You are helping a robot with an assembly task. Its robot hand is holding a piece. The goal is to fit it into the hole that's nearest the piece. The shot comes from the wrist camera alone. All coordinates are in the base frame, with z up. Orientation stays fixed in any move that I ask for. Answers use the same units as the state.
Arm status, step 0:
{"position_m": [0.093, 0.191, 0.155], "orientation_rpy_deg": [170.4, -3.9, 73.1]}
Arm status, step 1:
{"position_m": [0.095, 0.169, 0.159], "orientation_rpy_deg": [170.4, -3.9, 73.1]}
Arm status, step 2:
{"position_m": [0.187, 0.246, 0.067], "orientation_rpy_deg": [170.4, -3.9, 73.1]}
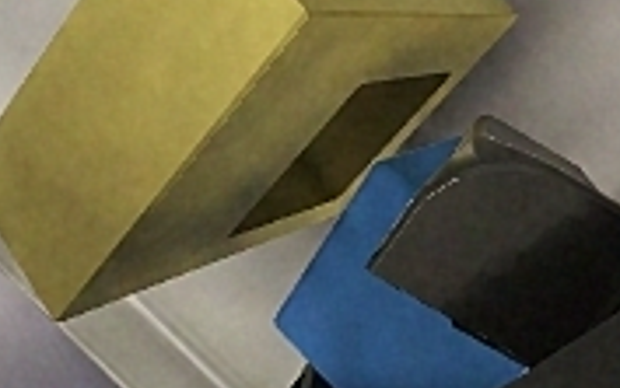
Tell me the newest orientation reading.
[170.4, -3.9, 73.1]
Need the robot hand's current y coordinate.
0.246 m
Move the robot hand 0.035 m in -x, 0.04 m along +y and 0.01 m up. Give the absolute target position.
[0.152, 0.286, 0.077]
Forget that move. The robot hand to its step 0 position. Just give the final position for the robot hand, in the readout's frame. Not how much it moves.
[0.093, 0.191, 0.155]
